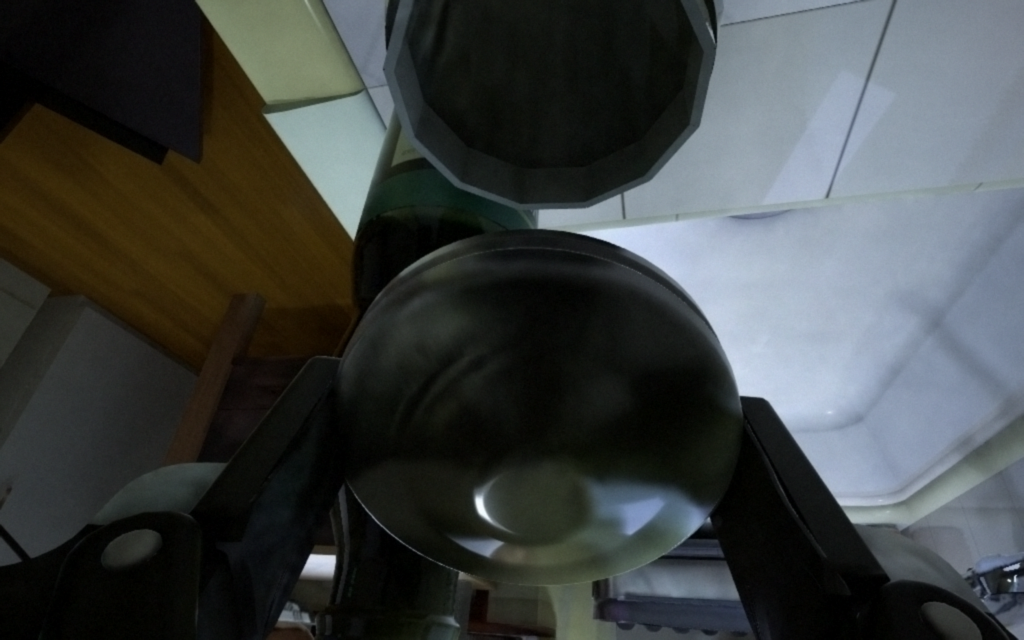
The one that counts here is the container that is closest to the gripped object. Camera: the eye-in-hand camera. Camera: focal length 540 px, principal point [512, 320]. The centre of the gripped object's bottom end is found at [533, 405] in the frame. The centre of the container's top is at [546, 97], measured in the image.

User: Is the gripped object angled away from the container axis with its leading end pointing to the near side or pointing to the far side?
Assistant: far side

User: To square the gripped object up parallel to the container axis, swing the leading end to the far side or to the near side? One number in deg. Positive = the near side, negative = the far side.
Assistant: 29.4

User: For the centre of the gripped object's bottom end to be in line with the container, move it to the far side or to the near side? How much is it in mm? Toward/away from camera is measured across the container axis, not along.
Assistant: near side, 27.6 mm

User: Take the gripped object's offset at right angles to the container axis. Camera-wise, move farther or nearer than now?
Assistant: Nearer

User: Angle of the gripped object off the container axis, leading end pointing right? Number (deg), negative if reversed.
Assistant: -0.7
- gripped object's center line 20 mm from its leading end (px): [531, 486]
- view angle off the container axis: 35.3 degrees
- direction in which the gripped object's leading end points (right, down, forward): [0.05, -0.47, 0.88]
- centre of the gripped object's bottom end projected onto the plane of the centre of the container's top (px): [544, 201]
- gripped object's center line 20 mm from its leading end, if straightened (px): [527, 519]
